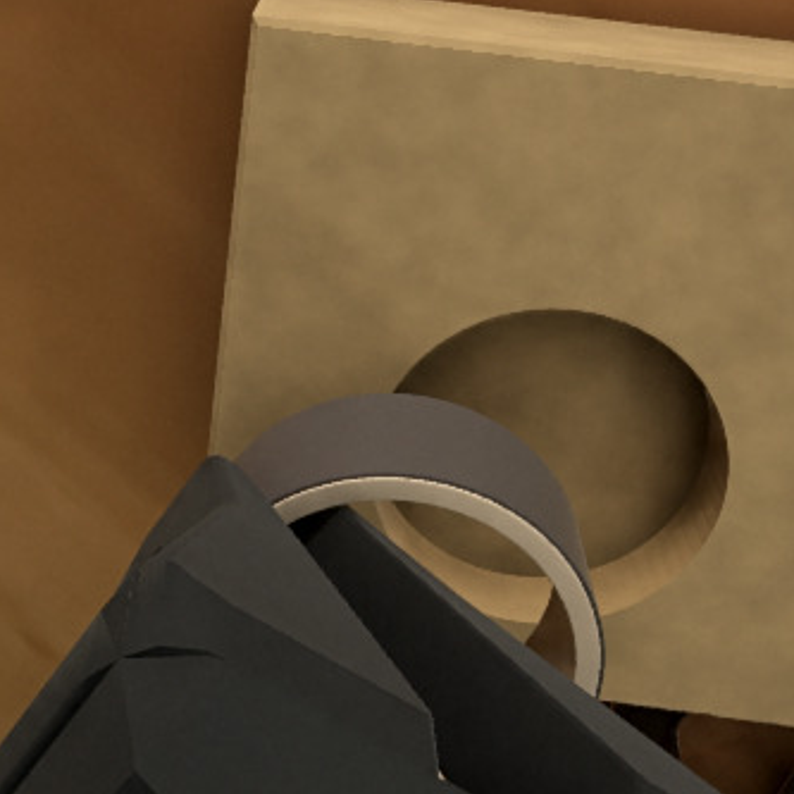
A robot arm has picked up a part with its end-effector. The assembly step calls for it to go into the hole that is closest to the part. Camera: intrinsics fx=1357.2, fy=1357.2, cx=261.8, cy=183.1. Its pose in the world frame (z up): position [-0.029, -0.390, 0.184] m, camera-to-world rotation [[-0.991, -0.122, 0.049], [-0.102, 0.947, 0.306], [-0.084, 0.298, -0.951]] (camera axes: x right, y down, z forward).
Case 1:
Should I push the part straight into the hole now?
Not yet. Move the part 20.4 mm right. Then push it straight in.

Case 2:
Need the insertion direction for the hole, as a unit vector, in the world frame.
[0.00, 0.00, -1.00]

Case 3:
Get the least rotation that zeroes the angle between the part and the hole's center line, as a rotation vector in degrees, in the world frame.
[1, 0, 0]

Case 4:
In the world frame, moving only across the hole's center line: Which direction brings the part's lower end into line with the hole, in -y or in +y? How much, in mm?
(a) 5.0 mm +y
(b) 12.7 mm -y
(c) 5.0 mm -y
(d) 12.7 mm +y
c

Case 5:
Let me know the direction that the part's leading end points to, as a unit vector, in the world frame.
[0.00, -0.02, -1.00]
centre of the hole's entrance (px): [547, 472]
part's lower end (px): [389, 561]
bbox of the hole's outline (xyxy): [371, 309, 727, 622]
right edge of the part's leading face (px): [581, 546]
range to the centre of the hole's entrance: 18.2 cm
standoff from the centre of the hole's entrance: 17.4 mm
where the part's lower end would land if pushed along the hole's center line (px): [388, 486]
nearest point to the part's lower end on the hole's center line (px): [565, 547]
